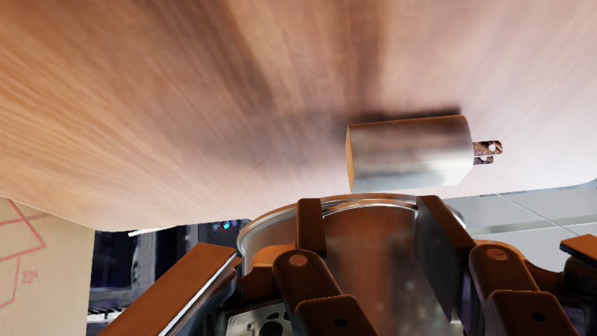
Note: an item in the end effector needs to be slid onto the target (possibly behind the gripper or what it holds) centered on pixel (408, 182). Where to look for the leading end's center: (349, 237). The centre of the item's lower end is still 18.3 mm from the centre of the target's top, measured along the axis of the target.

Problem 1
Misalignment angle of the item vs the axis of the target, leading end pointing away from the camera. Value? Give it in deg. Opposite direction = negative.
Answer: +9

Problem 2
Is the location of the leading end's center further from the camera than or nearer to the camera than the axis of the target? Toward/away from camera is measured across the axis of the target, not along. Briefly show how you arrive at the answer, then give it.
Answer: Leading end at (349, 237), target at (408, 182)
Gap along the axis ≈ 18.3 mm
Pushed straight on, it lands at (345, 195)
Its miss has a component of 5.8 px further from the camera
Scale that way ≈ 0.57 px/mm
Offset = 5.8 / 0.57 = 10.2 mm
Answer: Further

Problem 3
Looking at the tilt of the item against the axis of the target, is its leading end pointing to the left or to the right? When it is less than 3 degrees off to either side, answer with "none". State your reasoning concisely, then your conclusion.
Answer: Leading end at (349, 237)
20 mm back along its center line: (354, 284)
If it were straight, that would be at (355, 285)
The difference has a component of 0.0 px to the right
At about 2.43 px/mm, that's 0.0 / 2.43 = 0.0 mm
Its rear end leans asin(0.0 / 20) = 0° that way
Answer: none

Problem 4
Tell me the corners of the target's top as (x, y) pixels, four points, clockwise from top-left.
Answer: (352, 177), (475, 166), (457, 186), (349, 195)

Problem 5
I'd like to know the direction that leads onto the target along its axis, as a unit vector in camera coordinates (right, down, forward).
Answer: [-0.07, -0.92, 0.38]

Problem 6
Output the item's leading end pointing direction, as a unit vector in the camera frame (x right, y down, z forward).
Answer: [-0.05, -0.86, 0.51]
